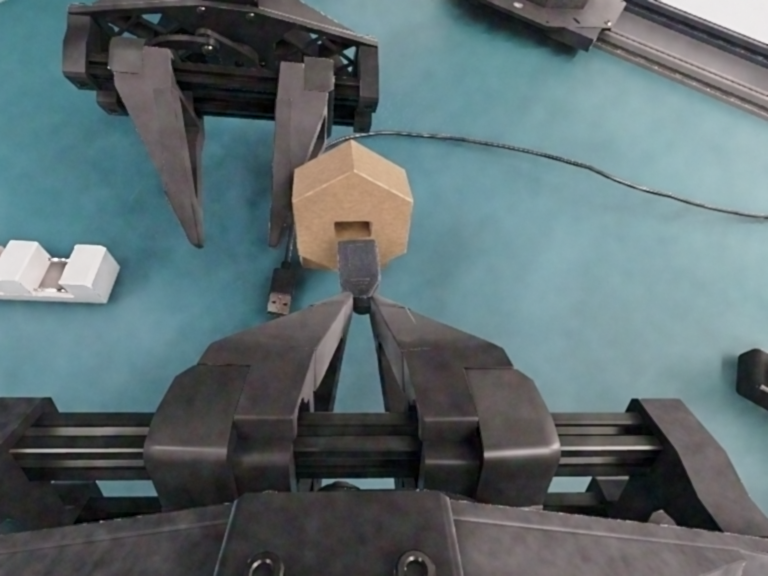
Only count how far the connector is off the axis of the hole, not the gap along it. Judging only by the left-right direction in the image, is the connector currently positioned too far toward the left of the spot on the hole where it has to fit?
No

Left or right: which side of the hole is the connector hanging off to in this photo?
right

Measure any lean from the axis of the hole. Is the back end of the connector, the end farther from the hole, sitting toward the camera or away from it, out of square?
Away from it

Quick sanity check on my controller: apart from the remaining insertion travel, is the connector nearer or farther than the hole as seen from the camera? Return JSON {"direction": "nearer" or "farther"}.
{"direction": "nearer"}

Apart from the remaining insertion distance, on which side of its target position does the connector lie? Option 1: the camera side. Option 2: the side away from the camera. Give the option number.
1

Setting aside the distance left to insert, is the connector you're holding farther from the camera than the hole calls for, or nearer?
Nearer
